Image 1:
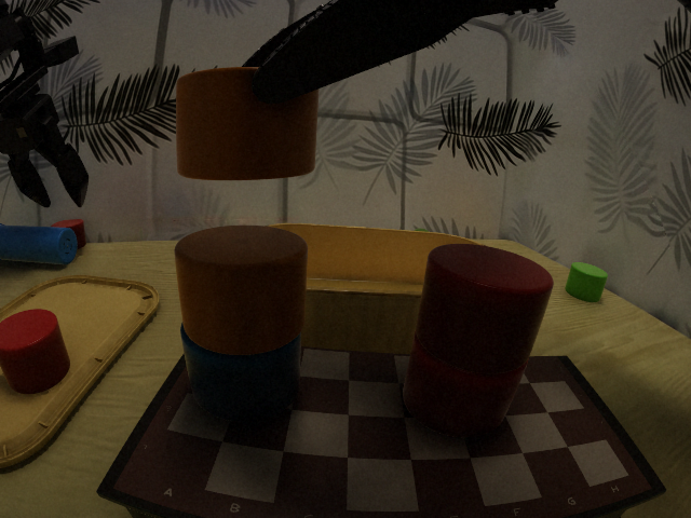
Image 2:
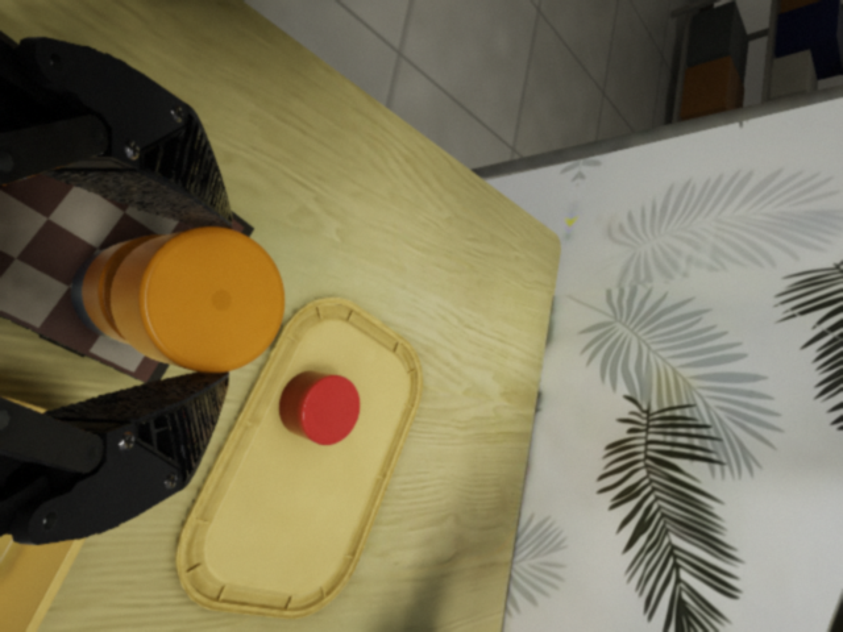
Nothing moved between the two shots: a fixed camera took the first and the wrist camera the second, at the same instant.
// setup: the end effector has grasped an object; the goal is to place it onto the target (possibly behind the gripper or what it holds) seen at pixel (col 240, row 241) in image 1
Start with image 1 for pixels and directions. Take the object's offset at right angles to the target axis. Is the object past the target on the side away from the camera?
Yes
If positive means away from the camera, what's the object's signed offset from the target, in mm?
+3.2 mm
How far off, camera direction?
3.2 mm too far from the camera.
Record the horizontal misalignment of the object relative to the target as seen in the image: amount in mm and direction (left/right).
1.9 mm right
